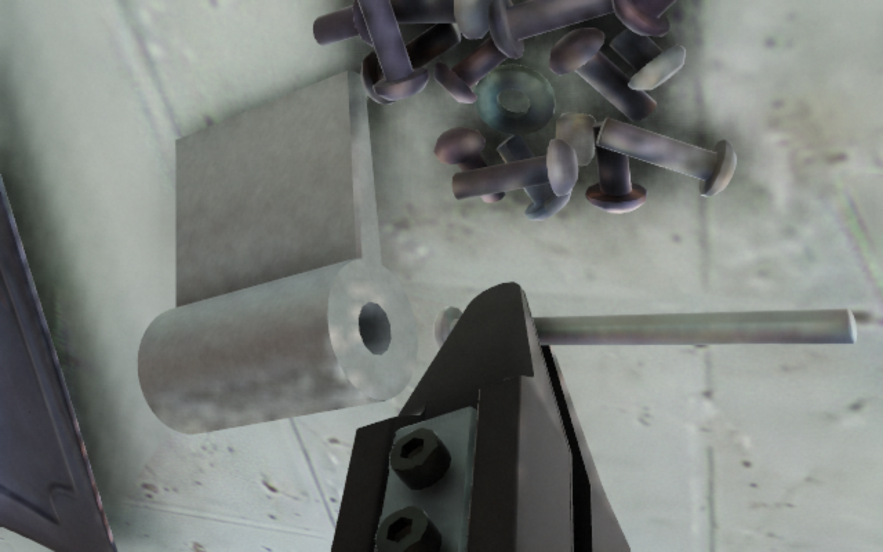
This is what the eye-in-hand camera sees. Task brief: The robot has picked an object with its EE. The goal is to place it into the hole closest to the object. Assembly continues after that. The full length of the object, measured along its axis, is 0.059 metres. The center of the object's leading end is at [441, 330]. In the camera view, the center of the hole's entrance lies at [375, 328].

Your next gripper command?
Tilt the object's rear end 8 degrees toward the top of the picture and 10 degrees to the far side, pivoting on its leading end. Move the object 2 mm toward the top of the picture and 3 mm to the far side. Then guide it straight in.
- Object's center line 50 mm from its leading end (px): [770, 323]
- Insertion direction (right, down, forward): [-0.82, 0.20, 0.54]
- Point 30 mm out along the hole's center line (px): [544, 290]
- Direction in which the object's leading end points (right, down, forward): [-0.73, 0.05, 0.68]
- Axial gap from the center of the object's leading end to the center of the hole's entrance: 14 mm
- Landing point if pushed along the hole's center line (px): [367, 346]
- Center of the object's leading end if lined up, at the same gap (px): [448, 311]
